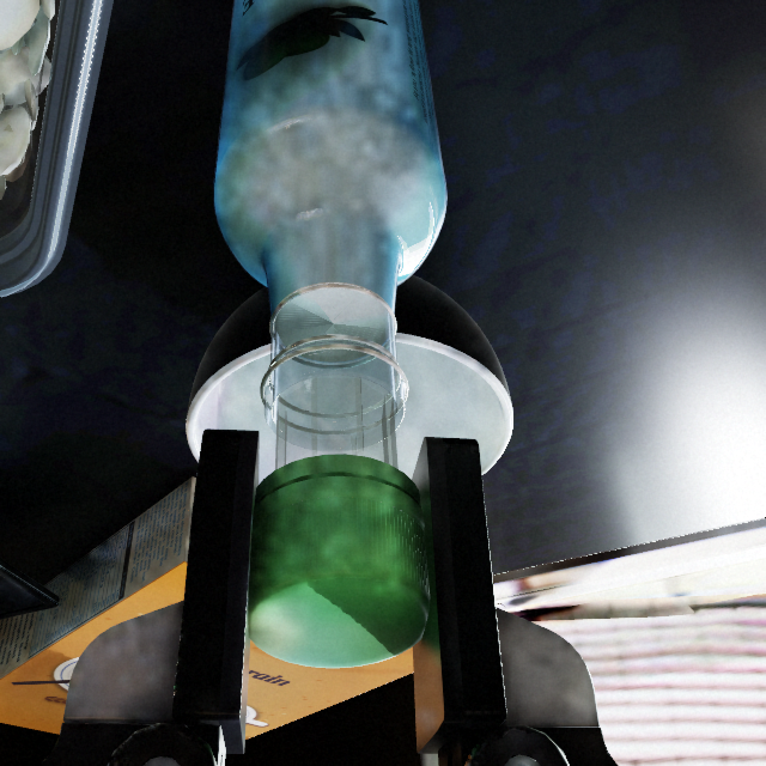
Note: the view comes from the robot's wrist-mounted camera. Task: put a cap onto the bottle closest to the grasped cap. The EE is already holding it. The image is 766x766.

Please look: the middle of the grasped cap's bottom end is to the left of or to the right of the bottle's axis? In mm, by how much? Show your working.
Leading end at (336, 509), bottle at (336, 483)
Gap along the axis ≈ 9.9 mm
Pushed straight on, it lands at (335, 451)
Its miss has a component of 0.6 px to the left
Scale that way ≈ 6.41 px/mm
Offset = 0.6 / 6.41 = 0.1 mm
Answer: 0.1 mm left
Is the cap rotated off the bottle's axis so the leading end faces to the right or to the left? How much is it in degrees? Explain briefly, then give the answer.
Leading end at (336, 509)
10 mm back along its center line: (337, 568)
If it were straight, that would be at (337, 573)
The difference has a component of 0.4 px to the left
At about 7.32 px/mm, that's 0.4 / 7.32 = 0.1 mm
Its back end leans asin(0.1 / 10) = 1° that way, so its leading end points to the right
Answer: 1° right
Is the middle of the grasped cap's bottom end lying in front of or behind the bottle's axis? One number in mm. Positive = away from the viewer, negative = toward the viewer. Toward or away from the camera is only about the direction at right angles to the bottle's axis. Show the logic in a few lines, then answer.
Leading end at (336, 509), bottle at (336, 483)
Gap along the axis ≈ 9.9 mm
Pushed straight on, it lands at (335, 451)
Its miss has a component of 31.8 px toward the viewer
Scale that way ≈ 3.39 px/mm
Offset = 31.8 / 3.39 = 9.4 mm
Answer: -9.4
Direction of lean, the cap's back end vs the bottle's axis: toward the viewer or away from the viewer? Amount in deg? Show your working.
Leading end at (336, 509)
10 mm back along its center line: (337, 568)
If it were straight, that would be at (337, 573)
The difference has a component of 4.2 px toward the viewer
At about 3.16 px/mm, that's 4.2 / 3.16 = 1.3 mm
Its back end leans asin(1.3 / 10) = 7° that way, so its leading end points away from the viewer
Answer: 7° toward
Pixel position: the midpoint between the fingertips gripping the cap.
(339, 463)
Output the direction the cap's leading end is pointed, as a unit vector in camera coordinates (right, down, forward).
[-0.05, -0.70, 0.71]
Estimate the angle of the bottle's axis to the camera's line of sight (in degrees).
59
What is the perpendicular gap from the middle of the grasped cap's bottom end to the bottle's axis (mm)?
9.4
